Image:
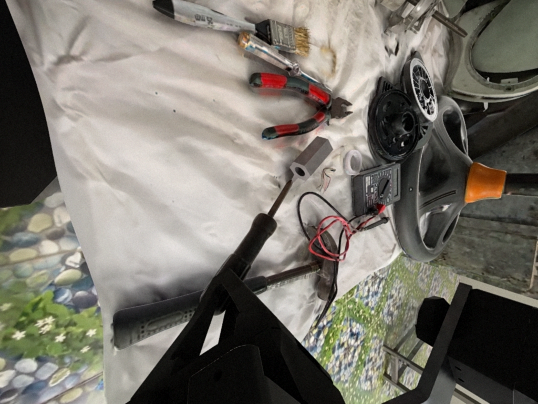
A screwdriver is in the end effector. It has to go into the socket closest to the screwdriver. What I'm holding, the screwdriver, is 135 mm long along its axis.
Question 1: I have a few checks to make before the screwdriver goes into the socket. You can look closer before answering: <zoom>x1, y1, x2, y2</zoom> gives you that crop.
<zoom>250, 140, 350, 240</zoom>
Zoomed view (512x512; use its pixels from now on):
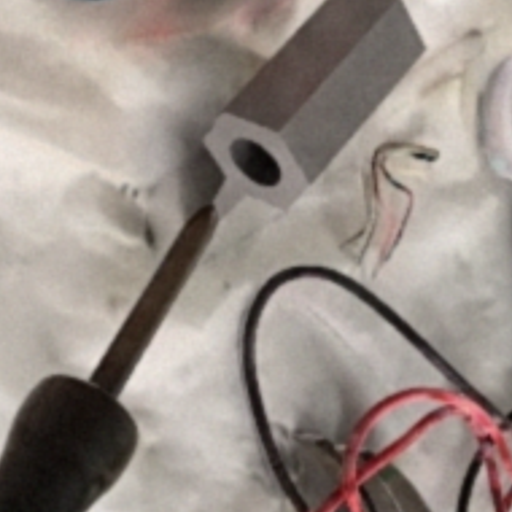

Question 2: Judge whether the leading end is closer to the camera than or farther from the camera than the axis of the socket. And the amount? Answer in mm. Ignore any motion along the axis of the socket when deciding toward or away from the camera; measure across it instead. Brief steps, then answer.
Leading end at (214, 205), socket at (255, 162)
Gap along the axis ≈ 15.9 mm
Pushed straight in, it lands at (260, 153)
Its miss has a component of 10.7 px closer to the camera
Scale that way ≈ 2.81 px/mm
Offset = 10.7 / 2.81 = 3.8 mm
Answer: Closer, 3.8 mm

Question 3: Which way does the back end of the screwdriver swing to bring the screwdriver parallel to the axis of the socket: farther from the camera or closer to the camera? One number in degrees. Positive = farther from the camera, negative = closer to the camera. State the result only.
+8

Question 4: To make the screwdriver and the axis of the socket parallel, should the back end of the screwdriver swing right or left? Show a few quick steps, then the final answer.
Leading end at (214, 205)
50 mm back along its center line: (87, 402)
If it were straight, that would be at (49, 390)
The difference has a component of 36.4 px right
At about 5.75 px/mm, that's 36.4 / 5.75 = 6.3 mm
Its back end leans asin(6.3 / 50) = 7° that way, so its leading end points left
Answer: Left

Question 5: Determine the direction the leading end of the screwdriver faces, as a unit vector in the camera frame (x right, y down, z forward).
[0.48, -0.72, 0.49]

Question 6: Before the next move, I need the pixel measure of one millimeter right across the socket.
5.0

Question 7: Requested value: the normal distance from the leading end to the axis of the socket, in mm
3.8 mm
